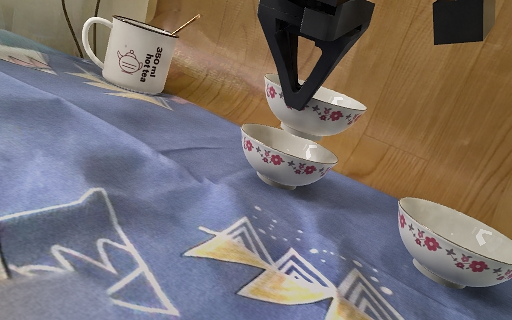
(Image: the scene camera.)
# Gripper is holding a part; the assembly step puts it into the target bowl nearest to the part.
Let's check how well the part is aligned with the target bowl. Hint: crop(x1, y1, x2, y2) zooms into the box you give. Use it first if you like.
crop(190, 50, 380, 240)
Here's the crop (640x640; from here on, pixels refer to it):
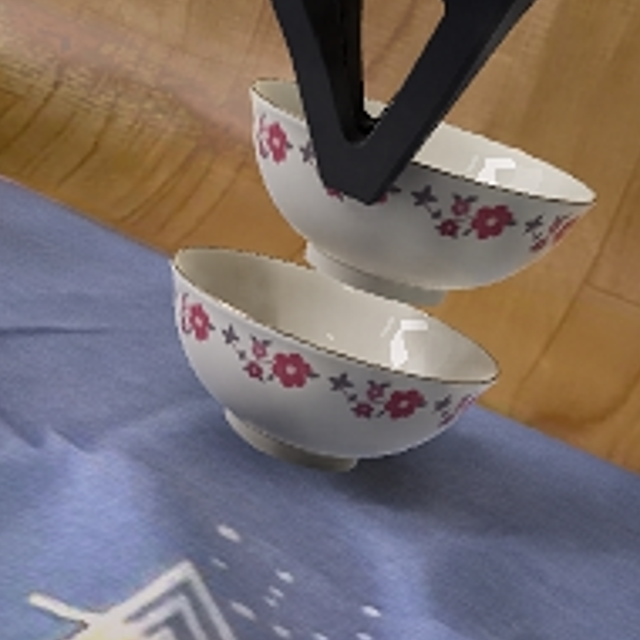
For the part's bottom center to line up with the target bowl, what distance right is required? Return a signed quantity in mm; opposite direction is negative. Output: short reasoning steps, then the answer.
Bottom at (374, 277), target bowl at (336, 310)
Gap along the axis ≈ 12.2 mm
Pushed straight in, it lands at (358, 320)
Its miss has a component of 24.0 px right
Scale that way ≈ 3.81 px/mm
Offset = 24.0 / 3.81 = 6.3 mm
=> -6.3
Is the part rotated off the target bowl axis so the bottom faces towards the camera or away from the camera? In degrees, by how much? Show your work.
If it were straight, the part would be seen about 80° from end-on
It's seen about 77° from end-on
Its top leans 80 - 77 = 3° towards the camera, so its bottom points away from the camera
=> 3° away
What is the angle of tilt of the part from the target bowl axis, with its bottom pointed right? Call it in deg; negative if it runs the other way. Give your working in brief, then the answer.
Bottom at (374, 277)
30 mm back along its center line: (413, 167)
If it were straight, that would be at (415, 167)
The difference has a component of 2.2 px left
At about 3.95 px/mm, that's 2.2 / 3.95 = 0.6 mm
Its top leans asin(0.6 / 30) = 1° that way, so its bottom points right
=> 1
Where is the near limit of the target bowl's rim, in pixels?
(321, 346)
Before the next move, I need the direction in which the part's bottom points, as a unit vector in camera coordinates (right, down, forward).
[-0.29, 0.90, 0.32]
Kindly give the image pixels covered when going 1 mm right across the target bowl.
3.8
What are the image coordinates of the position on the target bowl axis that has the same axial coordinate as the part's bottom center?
(352, 267)
